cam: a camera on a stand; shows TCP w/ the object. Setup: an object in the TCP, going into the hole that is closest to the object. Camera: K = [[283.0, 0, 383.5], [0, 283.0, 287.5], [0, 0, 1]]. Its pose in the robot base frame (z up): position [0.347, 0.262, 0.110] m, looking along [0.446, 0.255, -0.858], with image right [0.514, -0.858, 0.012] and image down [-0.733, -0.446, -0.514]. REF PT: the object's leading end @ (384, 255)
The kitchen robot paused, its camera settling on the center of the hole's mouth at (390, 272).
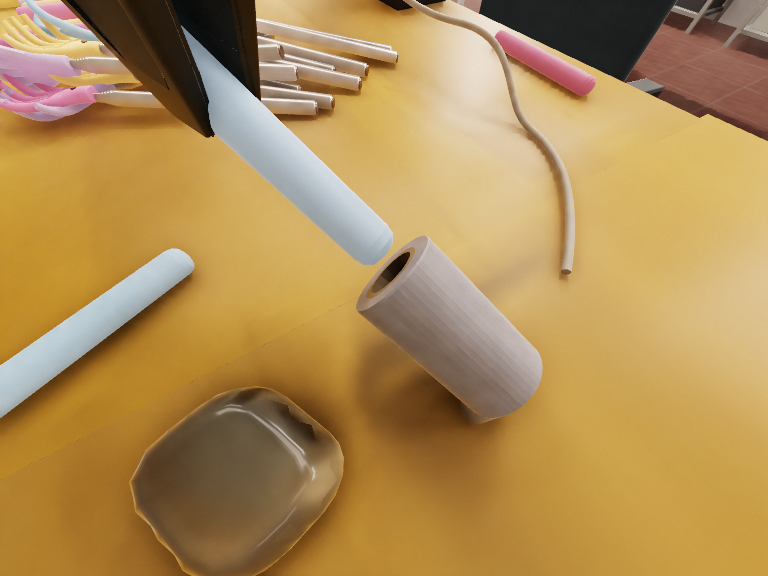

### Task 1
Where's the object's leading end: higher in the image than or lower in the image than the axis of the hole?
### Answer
higher

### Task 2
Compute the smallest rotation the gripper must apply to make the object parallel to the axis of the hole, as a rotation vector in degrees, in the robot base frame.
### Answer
[3, 0, 0]

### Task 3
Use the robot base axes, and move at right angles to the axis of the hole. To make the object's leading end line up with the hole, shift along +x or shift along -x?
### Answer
-x

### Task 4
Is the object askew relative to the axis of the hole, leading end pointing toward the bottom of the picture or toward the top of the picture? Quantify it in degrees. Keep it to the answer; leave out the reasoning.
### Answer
1° up

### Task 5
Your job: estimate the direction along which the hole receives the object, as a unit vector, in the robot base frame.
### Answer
[0.00, -0.84, -0.55]

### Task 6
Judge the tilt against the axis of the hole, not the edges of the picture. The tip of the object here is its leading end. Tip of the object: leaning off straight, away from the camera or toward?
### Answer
Toward

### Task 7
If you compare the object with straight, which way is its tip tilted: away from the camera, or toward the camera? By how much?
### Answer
Toward the camera, 2 degrees
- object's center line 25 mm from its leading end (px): (315, 191)
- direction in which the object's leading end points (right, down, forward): [0.73, 0.65, 0.22]
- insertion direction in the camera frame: [0.71, 0.65, 0.26]
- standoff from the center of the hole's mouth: 4 mm
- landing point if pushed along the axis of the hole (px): (395, 265)
